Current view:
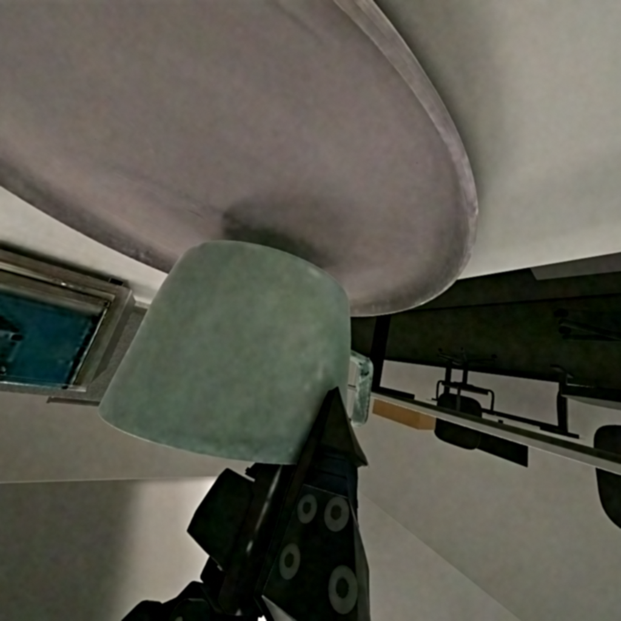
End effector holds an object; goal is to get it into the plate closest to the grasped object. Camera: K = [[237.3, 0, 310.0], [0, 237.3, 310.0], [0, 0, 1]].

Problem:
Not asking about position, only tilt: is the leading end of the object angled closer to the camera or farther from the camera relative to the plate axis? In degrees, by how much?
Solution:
farther, 5°

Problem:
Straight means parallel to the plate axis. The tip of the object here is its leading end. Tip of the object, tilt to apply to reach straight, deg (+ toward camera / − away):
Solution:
5°

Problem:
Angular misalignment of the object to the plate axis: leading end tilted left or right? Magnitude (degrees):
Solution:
0°

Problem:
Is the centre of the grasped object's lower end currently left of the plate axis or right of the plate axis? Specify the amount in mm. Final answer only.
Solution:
right, 30.3 mm

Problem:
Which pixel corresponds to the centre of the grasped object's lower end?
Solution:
[269, 285]

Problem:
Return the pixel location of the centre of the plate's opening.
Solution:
[230, 254]

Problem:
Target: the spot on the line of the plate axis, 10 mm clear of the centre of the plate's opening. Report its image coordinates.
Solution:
[225, 268]

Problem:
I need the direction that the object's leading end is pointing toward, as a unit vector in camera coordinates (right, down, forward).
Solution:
[0.20, -0.93, 0.31]

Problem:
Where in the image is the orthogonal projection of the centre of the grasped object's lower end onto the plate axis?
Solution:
[224, 271]

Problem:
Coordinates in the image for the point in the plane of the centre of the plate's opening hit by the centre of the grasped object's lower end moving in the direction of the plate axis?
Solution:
[274, 269]

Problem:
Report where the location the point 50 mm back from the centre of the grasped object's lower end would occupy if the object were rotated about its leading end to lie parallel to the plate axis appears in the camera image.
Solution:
[248, 358]
